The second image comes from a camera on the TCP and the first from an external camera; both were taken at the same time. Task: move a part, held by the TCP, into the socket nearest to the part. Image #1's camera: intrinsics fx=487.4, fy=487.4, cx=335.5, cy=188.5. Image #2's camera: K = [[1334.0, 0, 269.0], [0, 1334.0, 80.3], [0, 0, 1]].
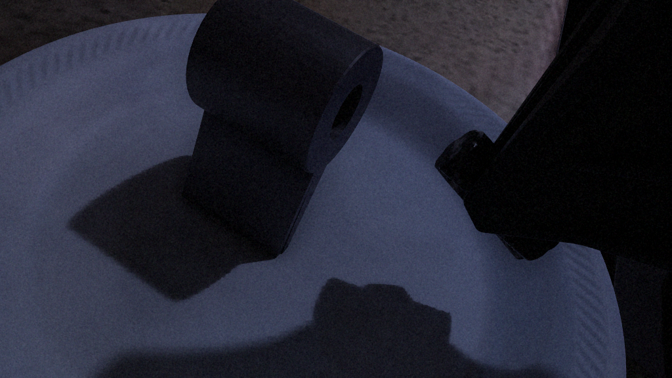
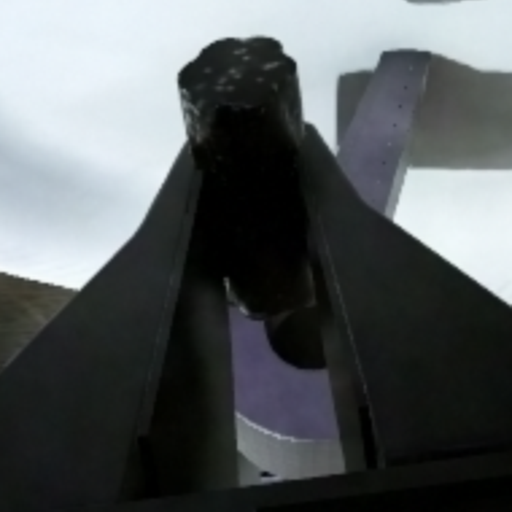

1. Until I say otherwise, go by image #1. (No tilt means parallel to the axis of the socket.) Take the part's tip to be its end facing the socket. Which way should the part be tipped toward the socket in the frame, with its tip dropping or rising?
dropping
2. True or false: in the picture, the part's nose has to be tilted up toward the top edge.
False
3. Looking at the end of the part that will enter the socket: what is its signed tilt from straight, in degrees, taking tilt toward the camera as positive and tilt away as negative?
22°
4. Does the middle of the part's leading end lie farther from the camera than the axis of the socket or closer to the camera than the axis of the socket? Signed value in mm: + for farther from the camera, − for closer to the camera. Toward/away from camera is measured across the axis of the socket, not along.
+2.8
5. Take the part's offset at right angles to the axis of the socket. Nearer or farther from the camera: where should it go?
nearer
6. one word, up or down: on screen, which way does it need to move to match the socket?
down
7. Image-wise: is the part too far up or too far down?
Too far up
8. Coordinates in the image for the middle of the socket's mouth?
(346, 112)
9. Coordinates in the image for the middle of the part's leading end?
(456, 148)
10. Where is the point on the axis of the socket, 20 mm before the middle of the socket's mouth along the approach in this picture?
(408, 147)
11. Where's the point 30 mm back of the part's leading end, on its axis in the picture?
(522, 223)
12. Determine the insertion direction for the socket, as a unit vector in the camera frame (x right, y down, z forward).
[-0.84, -0.51, 0.20]
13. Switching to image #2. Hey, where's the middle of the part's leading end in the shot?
(271, 281)
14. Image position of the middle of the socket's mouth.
(313, 318)
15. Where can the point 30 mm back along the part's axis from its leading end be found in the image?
(244, 117)
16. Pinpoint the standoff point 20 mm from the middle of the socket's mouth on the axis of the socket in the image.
(313, 282)
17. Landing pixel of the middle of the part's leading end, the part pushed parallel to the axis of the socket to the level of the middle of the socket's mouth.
(277, 338)
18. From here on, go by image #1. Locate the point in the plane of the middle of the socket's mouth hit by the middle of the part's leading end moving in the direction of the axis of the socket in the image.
(359, 93)
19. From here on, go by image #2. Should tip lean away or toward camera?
away
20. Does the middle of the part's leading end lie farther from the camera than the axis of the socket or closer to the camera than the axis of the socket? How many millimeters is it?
Closer, 3.0 mm
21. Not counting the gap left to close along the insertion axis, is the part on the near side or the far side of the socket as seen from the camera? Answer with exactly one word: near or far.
near
